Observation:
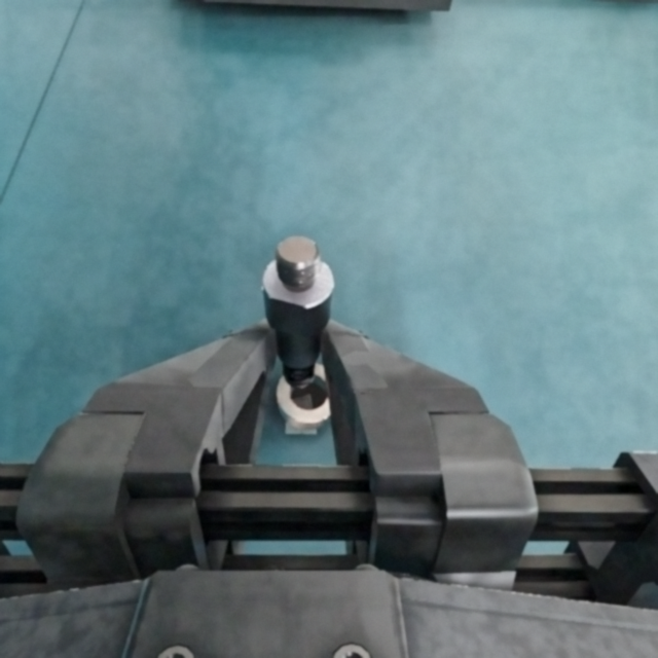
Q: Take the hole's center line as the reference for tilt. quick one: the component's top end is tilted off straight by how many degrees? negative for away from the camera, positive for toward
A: -6°
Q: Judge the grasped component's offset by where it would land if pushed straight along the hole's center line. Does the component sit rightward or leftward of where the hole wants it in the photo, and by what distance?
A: Leftward, 4 mm
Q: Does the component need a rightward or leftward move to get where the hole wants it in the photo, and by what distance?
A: Rightward, 4 mm
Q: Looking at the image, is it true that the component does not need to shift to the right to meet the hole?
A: No
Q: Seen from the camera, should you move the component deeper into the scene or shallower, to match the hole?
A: Shallower
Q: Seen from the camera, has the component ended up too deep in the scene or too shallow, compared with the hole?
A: Too deep
